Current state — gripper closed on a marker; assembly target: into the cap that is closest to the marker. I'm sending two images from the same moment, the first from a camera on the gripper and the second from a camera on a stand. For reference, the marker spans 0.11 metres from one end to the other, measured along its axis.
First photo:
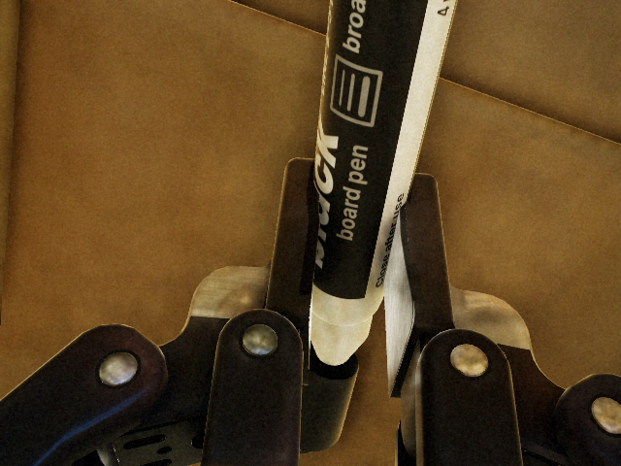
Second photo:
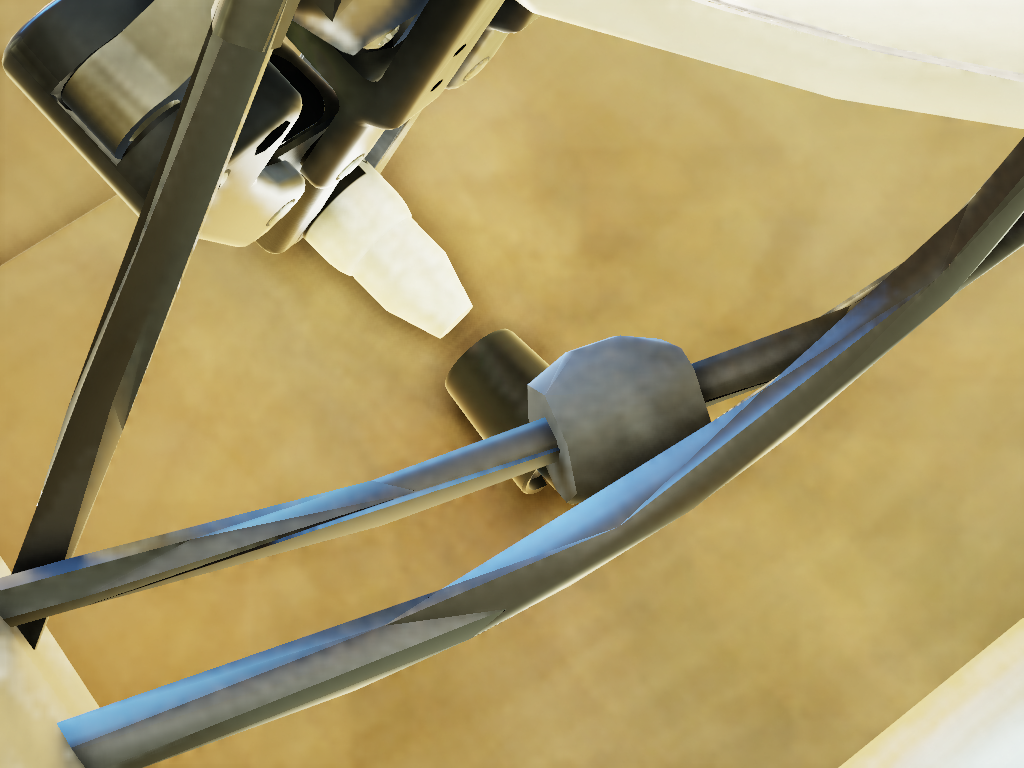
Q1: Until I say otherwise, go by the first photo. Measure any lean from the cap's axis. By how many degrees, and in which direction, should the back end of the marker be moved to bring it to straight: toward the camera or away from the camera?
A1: 14°, away from the camera
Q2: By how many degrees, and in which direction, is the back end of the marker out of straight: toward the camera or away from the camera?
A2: 14°, toward the camera
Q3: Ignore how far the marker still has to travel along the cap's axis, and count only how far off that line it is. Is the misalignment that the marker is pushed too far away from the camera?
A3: No
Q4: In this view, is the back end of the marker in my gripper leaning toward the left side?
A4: Yes
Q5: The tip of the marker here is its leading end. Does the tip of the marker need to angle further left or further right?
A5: Further left
